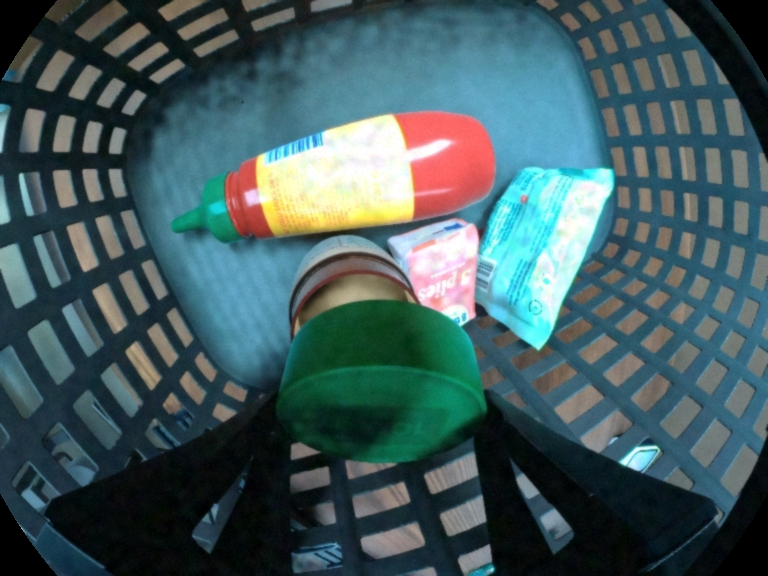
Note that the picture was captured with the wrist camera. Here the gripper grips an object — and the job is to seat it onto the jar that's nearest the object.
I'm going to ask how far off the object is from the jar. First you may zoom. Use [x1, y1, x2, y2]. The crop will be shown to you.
[210, 190, 510, 490]
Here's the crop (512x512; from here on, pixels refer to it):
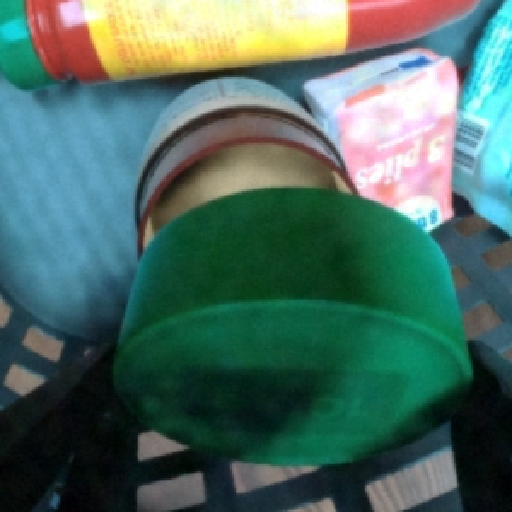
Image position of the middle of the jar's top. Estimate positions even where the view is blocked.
[256, 251]
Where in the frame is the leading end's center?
[293, 308]
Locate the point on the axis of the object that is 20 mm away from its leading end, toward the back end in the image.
[292, 390]
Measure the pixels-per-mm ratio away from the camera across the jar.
3.5
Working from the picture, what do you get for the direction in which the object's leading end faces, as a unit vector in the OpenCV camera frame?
[0.01, -0.60, 0.80]
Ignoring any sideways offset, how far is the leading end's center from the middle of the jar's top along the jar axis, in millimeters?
23 mm
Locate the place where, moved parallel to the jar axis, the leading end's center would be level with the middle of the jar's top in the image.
[276, 258]
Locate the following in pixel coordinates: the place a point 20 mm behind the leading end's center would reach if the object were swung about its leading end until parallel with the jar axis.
[314, 367]
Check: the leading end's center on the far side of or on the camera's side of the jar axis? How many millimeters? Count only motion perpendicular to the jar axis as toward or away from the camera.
far side, 4 mm
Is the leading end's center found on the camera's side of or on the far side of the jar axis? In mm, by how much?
far side, 4 mm
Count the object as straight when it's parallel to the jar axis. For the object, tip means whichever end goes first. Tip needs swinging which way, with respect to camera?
Away from the camera.
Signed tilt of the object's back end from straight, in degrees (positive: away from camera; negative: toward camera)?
+16°
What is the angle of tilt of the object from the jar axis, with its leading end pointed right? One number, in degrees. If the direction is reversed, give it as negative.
15
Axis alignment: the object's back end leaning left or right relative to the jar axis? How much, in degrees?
left, 15°
